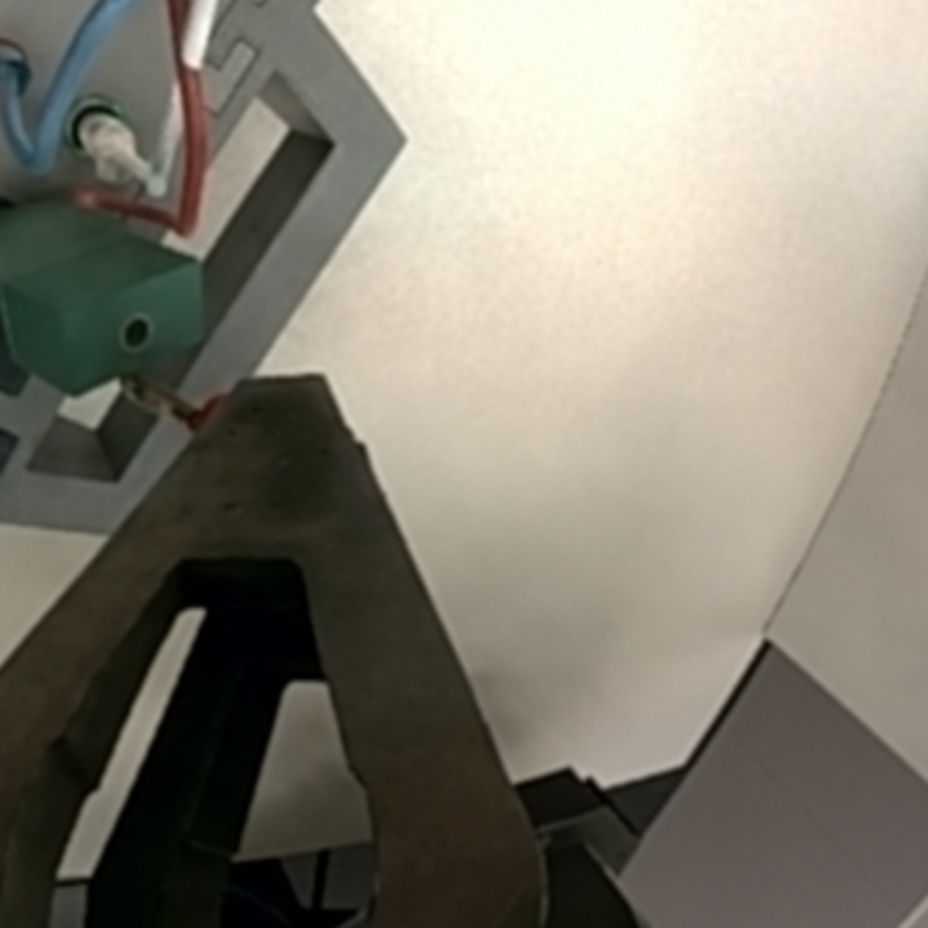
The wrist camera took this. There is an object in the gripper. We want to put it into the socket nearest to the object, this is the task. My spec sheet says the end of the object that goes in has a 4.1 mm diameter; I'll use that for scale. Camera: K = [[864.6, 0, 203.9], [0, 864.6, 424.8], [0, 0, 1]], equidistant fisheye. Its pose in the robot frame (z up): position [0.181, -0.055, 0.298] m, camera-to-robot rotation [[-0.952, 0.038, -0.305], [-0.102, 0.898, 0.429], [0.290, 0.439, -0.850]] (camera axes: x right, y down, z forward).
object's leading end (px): (124, 380)
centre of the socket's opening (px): (136, 333)
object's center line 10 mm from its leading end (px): (170, 407)
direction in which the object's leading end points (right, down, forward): [-0.70, -0.41, 0.58]
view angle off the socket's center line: 44°
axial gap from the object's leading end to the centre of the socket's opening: 2.2 mm
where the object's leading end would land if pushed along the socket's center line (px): (115, 375)
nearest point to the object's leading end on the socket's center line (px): (145, 338)

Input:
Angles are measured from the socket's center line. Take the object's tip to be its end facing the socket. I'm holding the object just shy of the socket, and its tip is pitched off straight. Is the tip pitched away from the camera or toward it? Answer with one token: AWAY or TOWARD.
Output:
TOWARD

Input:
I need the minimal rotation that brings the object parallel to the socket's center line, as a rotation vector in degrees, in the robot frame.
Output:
[2, 2, 1]

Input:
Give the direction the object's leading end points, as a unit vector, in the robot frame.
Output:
[0.48, -0.05, -0.88]

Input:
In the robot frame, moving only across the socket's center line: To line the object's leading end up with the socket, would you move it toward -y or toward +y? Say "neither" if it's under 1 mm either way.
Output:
-y

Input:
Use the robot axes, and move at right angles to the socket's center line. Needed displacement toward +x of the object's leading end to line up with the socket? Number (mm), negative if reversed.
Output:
-3.2
